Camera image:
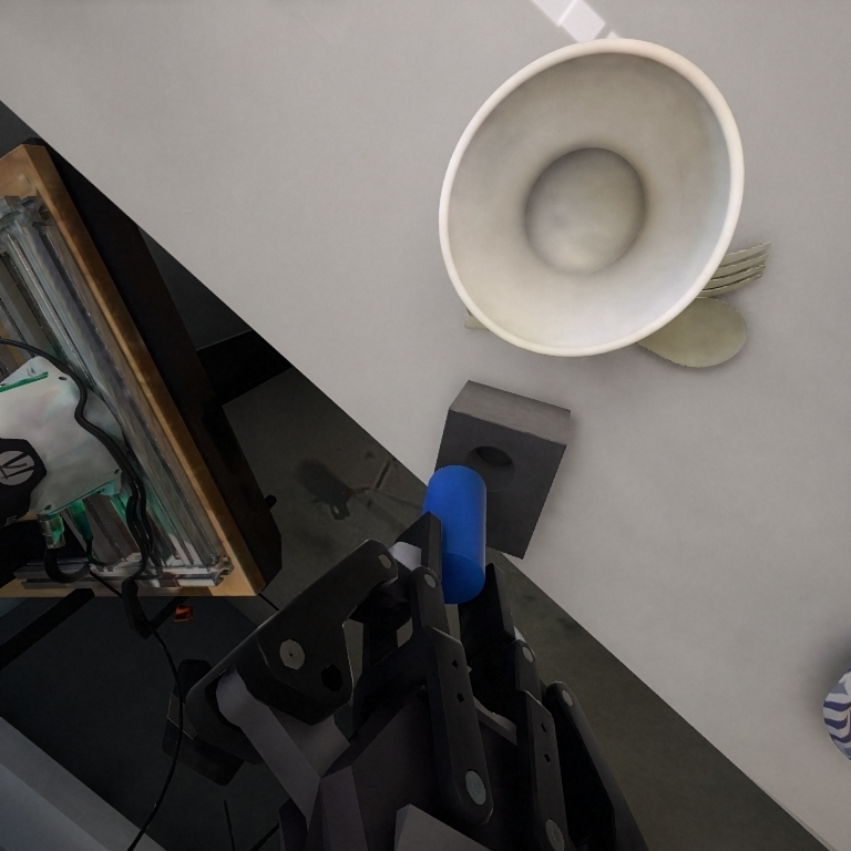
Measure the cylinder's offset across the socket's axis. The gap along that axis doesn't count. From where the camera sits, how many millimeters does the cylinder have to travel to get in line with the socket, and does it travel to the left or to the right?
11.6 mm, to the right
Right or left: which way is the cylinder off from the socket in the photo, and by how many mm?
Left, 11.6 mm
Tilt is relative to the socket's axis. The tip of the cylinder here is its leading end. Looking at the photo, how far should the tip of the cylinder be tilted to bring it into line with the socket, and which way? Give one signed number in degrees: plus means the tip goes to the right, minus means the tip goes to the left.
11.9°
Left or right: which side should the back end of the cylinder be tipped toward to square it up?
Left
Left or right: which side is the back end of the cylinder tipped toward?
Right
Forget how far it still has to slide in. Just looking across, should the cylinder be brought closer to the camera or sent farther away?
farther away
